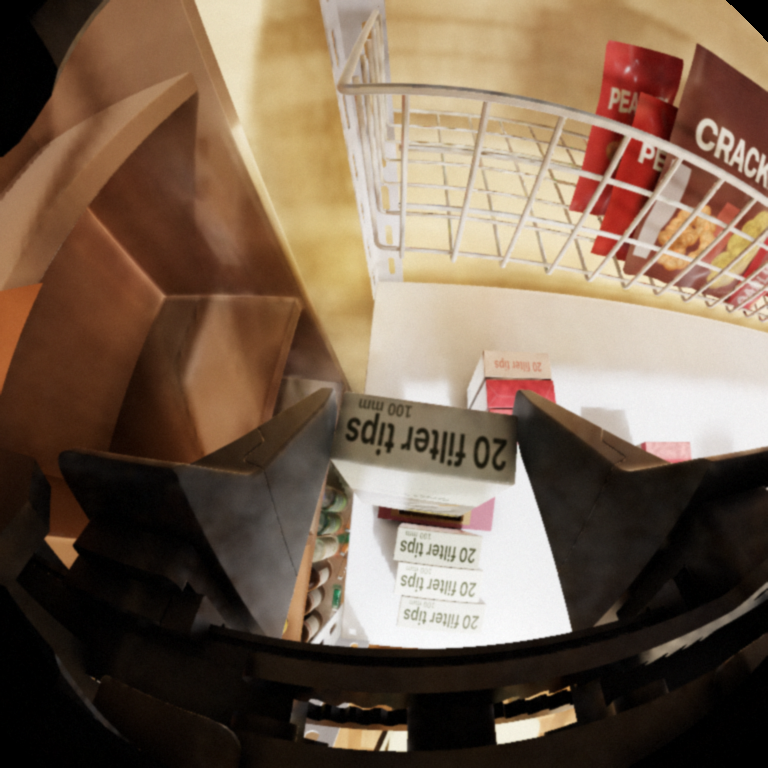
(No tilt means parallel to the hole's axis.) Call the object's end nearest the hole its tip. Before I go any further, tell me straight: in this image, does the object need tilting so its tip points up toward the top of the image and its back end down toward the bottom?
Yes
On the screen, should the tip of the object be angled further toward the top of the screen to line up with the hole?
Yes
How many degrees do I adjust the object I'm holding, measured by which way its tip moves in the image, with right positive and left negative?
2°
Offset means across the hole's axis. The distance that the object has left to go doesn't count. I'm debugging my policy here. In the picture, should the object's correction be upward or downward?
Downward
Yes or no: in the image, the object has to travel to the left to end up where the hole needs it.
No
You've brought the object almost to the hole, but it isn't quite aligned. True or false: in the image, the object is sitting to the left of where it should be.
True
